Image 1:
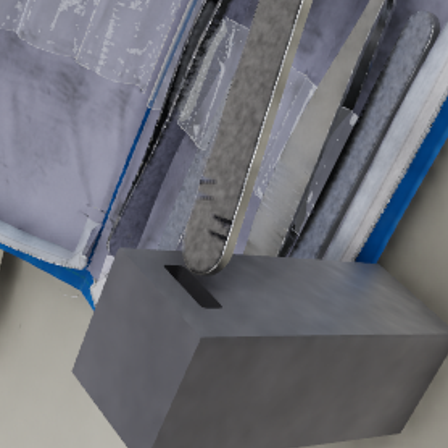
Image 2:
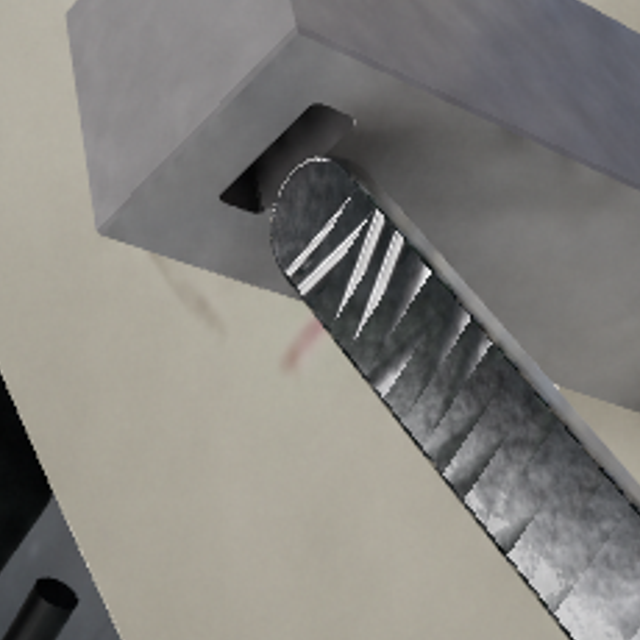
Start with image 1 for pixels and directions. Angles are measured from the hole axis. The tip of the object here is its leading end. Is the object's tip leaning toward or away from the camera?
It's leaning toward the camera.

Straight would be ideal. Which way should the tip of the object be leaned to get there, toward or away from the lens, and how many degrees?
Away from the lens, 19°

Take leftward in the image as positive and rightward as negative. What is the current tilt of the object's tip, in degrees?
-7°

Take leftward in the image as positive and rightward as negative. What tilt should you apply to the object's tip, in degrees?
7°

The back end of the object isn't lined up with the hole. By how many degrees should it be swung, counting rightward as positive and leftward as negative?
+7°
